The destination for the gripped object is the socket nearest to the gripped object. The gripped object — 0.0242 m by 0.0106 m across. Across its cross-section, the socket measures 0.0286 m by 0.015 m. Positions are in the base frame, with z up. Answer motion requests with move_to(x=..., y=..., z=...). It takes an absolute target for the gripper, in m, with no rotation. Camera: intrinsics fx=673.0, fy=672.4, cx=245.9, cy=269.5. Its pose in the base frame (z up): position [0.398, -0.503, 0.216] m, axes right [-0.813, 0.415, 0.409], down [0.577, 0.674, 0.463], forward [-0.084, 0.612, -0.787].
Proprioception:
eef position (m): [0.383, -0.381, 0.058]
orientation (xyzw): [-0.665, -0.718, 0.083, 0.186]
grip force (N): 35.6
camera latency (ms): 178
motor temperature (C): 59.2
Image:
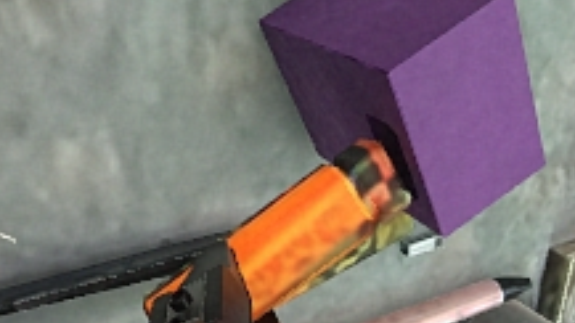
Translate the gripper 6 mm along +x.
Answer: move_to(x=0.389, y=-0.381, z=0.058)
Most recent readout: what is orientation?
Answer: [-0.665, -0.718, 0.083, 0.186]
